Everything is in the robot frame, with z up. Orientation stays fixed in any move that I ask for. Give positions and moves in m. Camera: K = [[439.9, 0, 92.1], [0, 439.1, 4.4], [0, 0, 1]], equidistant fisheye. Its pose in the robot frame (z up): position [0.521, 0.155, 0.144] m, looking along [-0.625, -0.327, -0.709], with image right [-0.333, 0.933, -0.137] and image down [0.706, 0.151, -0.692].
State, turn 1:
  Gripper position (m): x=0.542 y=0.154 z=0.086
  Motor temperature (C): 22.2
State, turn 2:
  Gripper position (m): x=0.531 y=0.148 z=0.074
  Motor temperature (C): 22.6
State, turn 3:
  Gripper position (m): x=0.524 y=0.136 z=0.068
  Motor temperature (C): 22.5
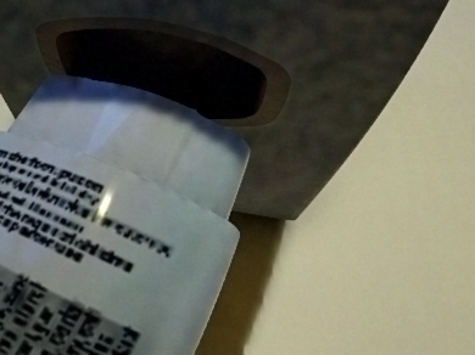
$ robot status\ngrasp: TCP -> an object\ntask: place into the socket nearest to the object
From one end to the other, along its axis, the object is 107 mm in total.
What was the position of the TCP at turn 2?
x=0.531 y=0.148 z=0.074

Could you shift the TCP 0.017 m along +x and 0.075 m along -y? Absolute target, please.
x=0.541 y=0.061 z=0.068

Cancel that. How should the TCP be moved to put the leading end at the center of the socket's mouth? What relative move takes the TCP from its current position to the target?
x=-0.012 y=0.000 z=0.000
